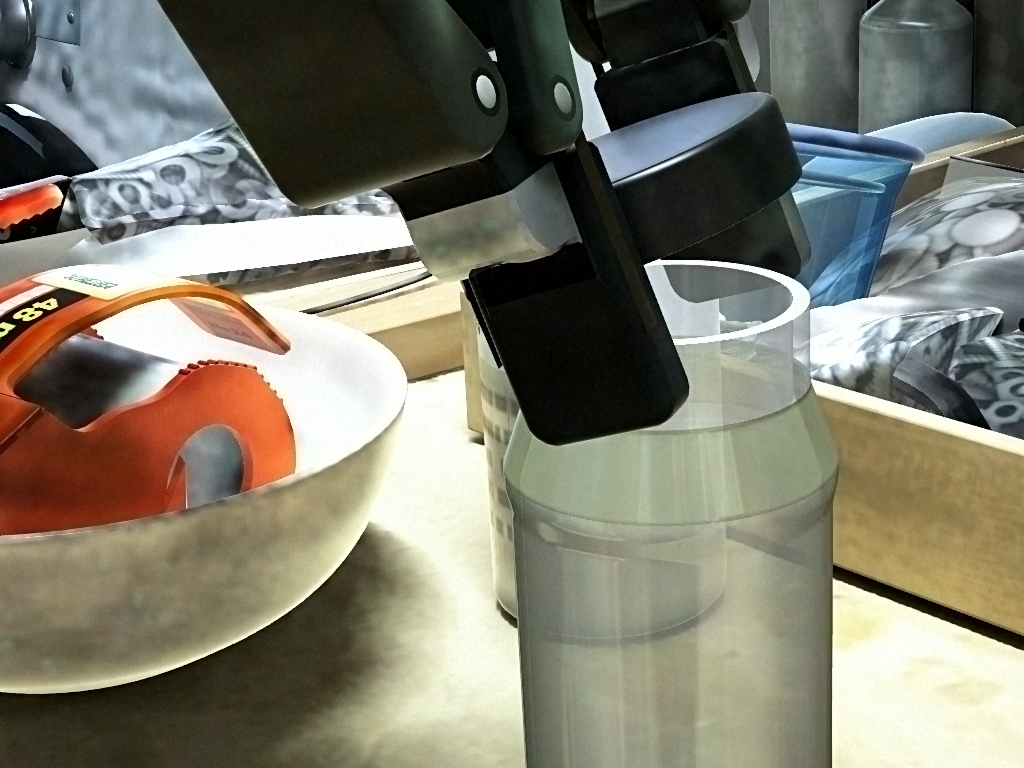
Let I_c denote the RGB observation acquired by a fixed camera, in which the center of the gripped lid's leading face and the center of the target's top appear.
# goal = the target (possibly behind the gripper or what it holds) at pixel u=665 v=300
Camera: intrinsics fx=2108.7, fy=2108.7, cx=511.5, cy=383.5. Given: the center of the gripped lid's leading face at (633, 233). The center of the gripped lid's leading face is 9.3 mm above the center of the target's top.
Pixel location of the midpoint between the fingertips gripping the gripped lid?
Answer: (690, 369)

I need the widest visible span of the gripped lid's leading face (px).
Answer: 358 px

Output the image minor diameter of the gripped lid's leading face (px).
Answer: 63 px

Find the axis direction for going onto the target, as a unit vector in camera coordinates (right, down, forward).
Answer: [0.05, 0.94, 0.33]

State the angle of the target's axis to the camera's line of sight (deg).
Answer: 73°

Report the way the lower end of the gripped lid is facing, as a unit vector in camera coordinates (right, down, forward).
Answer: [0.36, 0.91, 0.22]

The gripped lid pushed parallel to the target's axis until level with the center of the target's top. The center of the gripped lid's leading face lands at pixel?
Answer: (635, 297)

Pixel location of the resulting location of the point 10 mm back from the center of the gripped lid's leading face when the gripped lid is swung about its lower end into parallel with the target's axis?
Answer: (631, 163)

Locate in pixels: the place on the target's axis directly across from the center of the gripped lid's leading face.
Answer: (663, 235)

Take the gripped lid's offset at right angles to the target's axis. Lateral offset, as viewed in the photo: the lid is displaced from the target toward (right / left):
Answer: Left

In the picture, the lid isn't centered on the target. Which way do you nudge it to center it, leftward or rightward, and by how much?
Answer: Rightward, 4 mm

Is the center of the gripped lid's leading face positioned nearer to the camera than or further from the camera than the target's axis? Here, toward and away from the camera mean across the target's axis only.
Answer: Further

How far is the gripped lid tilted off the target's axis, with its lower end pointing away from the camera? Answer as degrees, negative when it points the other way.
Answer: -5

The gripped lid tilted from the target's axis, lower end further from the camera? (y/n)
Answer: No

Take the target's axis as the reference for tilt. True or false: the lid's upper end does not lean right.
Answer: true

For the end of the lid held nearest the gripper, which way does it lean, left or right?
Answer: left
